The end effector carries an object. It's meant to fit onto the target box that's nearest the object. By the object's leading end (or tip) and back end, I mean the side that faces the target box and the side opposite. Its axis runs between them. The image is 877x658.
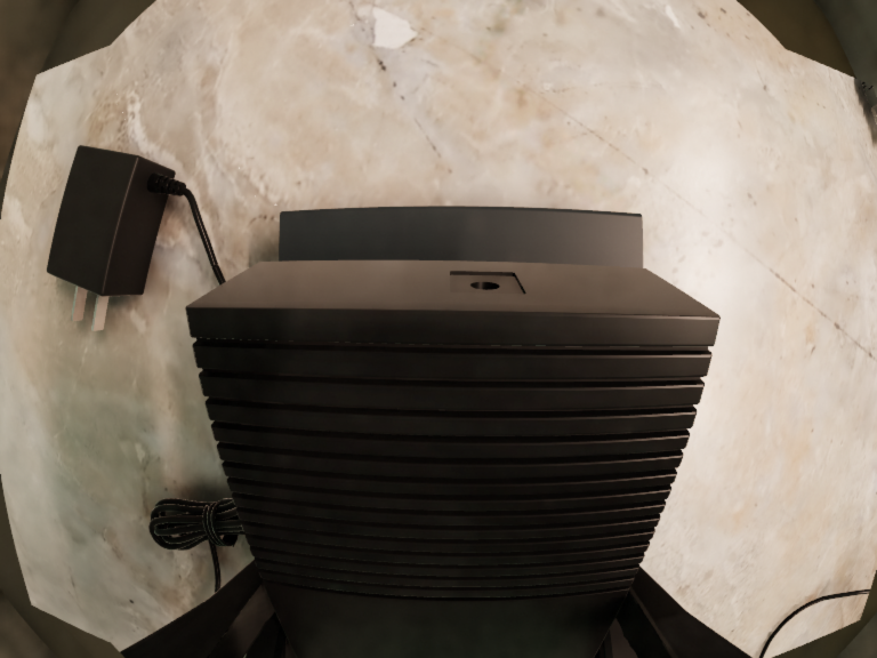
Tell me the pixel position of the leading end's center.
(446, 555)
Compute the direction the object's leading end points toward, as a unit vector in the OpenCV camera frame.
[0.03, -0.36, 0.93]
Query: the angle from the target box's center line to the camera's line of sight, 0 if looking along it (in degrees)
26
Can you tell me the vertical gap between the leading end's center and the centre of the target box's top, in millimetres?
22.5
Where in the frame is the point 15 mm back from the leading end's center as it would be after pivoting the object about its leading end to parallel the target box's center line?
(446, 592)
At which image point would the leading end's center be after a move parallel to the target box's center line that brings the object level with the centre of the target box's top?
(446, 513)
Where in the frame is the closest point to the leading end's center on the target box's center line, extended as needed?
(464, 534)
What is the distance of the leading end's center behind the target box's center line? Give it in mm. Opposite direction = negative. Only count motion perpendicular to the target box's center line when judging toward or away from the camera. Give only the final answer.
+5.9
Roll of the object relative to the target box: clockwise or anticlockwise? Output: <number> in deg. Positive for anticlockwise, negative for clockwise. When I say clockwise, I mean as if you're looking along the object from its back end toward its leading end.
-1
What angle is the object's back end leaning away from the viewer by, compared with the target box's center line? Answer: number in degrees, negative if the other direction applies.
+16
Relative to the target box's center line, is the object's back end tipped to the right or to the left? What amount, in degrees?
1 deg left
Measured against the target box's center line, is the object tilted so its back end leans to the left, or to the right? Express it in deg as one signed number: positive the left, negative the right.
+1
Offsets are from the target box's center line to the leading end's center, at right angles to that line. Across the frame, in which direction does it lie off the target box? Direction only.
left
